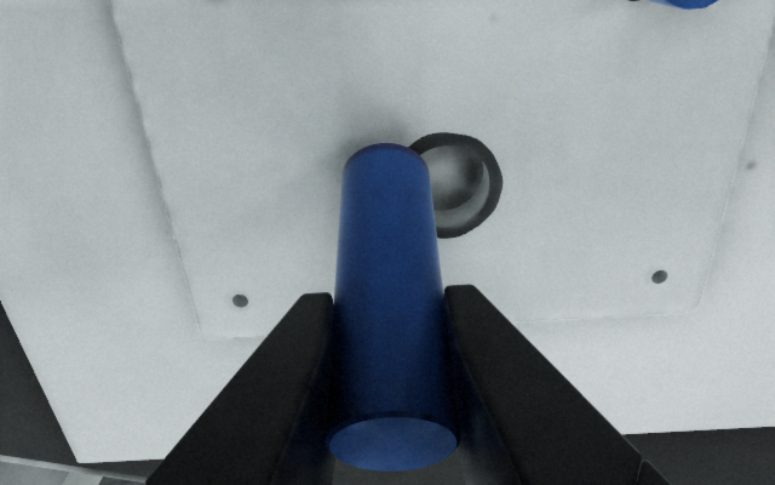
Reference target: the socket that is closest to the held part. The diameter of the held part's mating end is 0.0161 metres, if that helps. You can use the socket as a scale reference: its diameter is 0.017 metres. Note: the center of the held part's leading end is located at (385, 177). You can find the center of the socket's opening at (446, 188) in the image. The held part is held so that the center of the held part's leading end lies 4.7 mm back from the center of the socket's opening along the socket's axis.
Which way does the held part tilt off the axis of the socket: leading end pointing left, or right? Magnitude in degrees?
Right, 3°
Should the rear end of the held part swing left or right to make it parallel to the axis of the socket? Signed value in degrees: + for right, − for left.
3
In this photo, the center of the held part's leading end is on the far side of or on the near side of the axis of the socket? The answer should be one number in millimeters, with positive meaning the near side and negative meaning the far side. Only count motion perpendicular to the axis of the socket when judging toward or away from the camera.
6.2
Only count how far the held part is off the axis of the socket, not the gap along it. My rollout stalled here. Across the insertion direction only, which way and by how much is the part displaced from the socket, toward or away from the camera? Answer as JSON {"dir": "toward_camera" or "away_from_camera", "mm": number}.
{"dir": "toward_camera", "mm": 6.2}
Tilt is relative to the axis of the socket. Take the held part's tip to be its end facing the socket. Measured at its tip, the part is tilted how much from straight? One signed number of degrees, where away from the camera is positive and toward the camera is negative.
-17°
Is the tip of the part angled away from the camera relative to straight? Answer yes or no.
no
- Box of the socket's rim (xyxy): [402, 145, 490, 227]
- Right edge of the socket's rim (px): (490, 180)
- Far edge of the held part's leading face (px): (393, 209)
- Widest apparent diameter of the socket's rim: 89 px
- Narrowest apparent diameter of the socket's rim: 80 px
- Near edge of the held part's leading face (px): (376, 141)
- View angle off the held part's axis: 39°
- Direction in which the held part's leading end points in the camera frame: [-0.02, -0.72, 0.70]
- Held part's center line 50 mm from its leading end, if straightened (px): (391, 358)
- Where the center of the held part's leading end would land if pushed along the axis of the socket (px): (385, 168)
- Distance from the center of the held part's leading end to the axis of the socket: 12.6 mm
